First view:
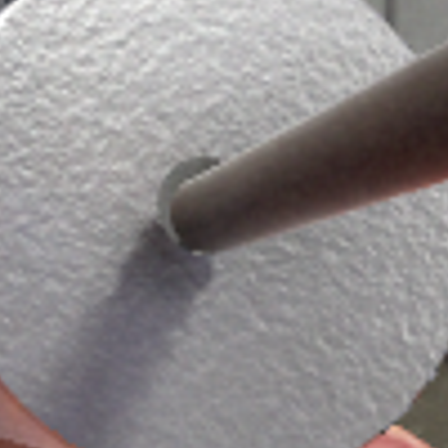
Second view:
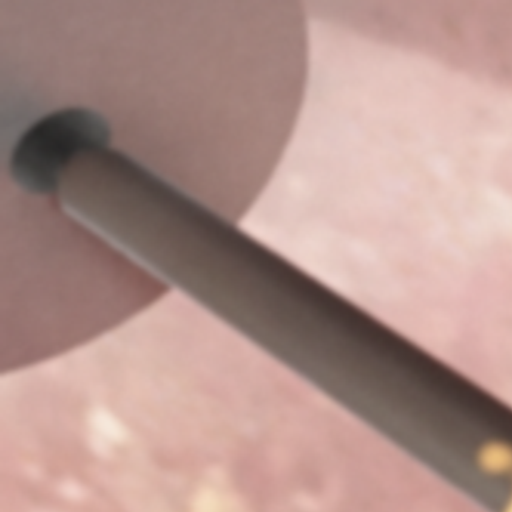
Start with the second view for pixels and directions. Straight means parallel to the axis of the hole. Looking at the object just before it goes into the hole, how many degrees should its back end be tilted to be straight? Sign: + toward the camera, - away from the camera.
-7°
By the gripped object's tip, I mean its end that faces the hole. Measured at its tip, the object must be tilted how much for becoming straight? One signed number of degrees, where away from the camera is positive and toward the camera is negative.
-7°
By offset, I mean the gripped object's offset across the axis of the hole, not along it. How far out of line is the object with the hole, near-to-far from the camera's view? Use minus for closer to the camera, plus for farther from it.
+1.7 mm
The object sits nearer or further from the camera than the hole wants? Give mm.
Further, 1.7 mm.
